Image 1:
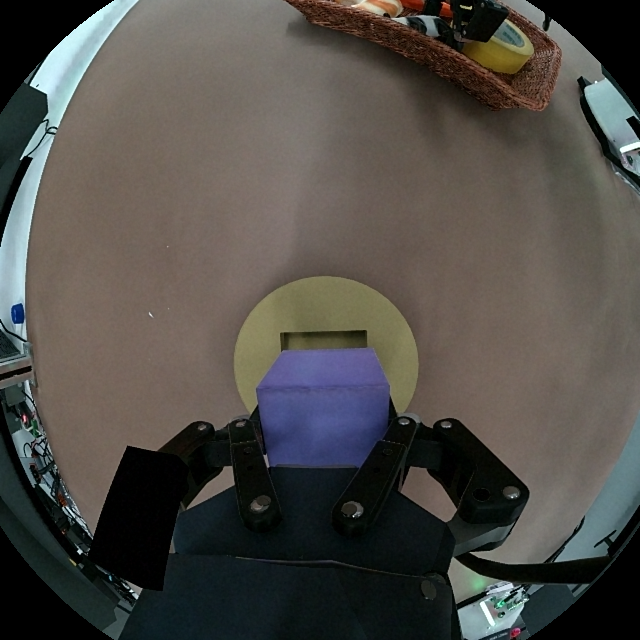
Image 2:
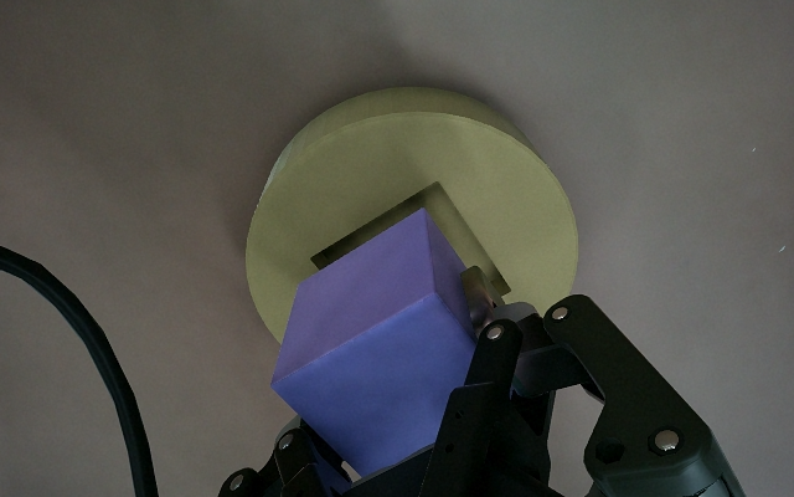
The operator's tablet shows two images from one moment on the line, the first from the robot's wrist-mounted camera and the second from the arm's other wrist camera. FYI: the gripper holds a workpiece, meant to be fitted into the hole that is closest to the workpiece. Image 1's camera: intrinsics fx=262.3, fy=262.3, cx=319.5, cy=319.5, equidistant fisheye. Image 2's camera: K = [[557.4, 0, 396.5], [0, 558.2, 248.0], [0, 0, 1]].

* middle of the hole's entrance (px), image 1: [324, 374]
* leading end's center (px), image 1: [329, 391]
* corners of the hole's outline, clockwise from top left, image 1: [279, 332], [367, 329], [366, 411], [285, 412]
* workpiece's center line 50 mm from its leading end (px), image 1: [325, 432]
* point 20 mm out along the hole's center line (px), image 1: [323, 383]
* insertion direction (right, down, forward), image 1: [0.06, -0.12, 0.99]
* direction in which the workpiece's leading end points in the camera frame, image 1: [0.07, -0.17, 0.98]
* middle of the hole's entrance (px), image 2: [413, 275]
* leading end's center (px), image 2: [401, 301]
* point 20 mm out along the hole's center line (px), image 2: [416, 301]
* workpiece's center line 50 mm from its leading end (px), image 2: [404, 383]
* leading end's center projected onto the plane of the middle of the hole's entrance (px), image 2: [399, 271]
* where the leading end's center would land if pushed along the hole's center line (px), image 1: [330, 380]

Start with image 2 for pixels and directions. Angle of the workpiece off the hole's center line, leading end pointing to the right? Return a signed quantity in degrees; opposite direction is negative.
1

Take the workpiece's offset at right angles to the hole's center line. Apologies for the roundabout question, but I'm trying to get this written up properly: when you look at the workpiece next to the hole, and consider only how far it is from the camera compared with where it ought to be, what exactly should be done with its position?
Move it farther from the camera

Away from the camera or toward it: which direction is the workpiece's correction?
Away from the camera.

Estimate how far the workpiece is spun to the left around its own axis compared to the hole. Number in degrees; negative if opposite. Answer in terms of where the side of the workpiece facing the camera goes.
1

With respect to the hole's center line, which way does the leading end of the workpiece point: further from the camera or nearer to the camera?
further

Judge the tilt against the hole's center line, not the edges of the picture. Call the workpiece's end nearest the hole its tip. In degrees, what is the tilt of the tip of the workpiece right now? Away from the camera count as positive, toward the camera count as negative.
+3°
